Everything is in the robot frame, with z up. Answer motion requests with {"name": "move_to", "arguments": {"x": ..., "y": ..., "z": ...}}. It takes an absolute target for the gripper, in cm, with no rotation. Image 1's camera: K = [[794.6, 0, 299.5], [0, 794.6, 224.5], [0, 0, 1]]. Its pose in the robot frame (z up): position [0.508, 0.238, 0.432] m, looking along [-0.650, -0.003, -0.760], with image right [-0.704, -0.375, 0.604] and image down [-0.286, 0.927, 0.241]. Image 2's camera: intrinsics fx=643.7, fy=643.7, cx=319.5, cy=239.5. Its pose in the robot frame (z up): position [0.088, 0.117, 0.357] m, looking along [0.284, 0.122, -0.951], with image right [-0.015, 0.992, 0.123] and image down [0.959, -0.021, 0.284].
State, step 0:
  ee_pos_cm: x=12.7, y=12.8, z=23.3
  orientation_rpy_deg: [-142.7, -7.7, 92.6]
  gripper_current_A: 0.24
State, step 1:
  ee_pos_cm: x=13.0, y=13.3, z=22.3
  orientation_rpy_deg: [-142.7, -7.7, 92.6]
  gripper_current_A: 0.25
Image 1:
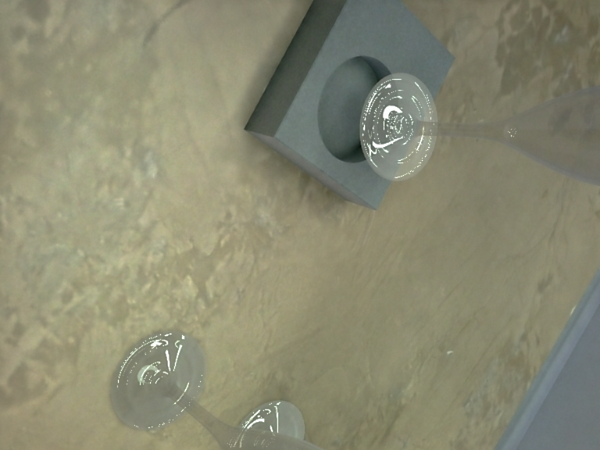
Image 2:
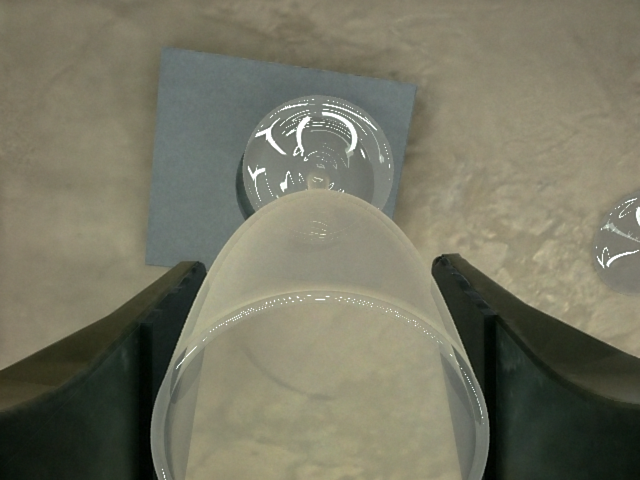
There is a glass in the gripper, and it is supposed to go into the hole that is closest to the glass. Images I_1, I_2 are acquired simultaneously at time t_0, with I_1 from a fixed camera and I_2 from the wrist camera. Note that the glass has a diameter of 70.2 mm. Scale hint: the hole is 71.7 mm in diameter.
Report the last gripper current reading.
0.25 A

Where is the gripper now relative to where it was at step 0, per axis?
x=0.3, y=0.5, z=-1.0

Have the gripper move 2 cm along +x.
{"name": "move_to", "arguments": {"x": 15.0, "y": 13.3, "z": 22.3}}
